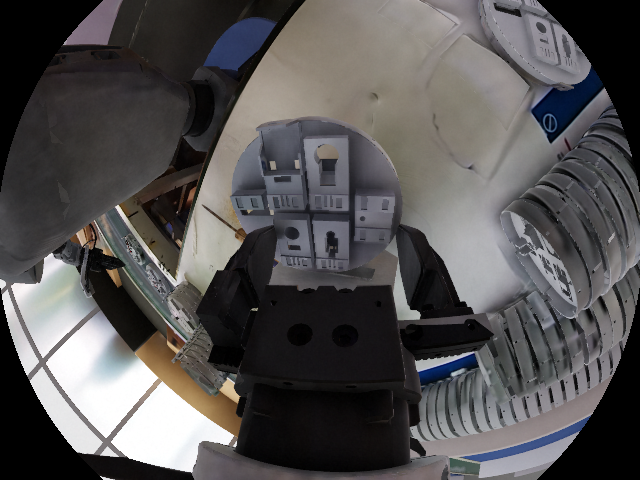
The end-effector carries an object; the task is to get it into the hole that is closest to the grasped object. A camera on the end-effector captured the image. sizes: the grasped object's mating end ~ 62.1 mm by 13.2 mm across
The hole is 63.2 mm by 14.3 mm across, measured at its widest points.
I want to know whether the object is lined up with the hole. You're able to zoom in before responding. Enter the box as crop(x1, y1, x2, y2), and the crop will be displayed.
crop(200, 80, 460, 340)
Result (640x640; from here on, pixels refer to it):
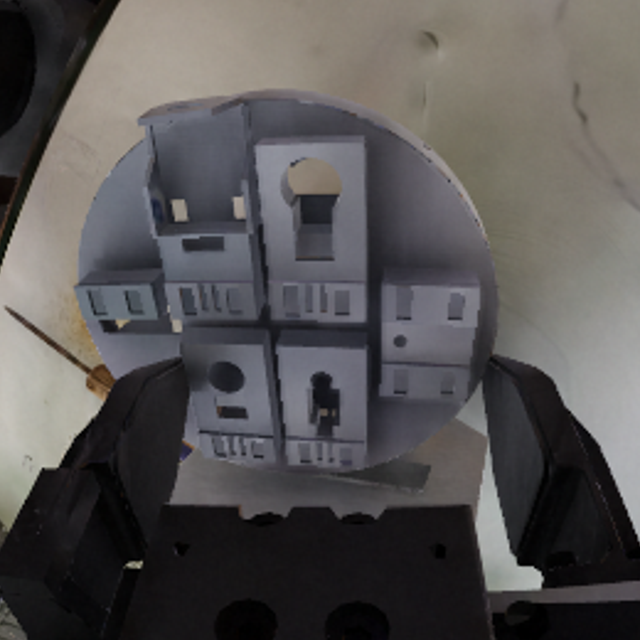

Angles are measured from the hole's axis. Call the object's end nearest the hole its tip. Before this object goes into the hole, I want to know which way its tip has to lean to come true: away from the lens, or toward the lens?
Toward the lens

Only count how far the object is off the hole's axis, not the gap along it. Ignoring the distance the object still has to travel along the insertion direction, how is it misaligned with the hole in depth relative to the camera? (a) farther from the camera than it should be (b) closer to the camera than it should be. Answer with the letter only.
b

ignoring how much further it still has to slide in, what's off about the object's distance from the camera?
it's too close

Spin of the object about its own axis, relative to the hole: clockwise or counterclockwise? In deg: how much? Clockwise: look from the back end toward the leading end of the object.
11.4° counterclockwise

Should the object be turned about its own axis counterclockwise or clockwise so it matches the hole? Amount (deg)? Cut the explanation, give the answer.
11.4° clockwise
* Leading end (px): (295, 460)
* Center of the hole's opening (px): (328, 464)
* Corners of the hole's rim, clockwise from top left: (248, 438), (432, 465), (423, 493), (229, 461)
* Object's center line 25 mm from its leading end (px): (288, 396)
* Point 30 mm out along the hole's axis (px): (322, 379)
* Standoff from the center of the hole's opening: 4.2 mm
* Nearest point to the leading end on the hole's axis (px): (328, 453)
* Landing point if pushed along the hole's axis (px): (296, 471)
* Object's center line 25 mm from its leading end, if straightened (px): (287, 388)
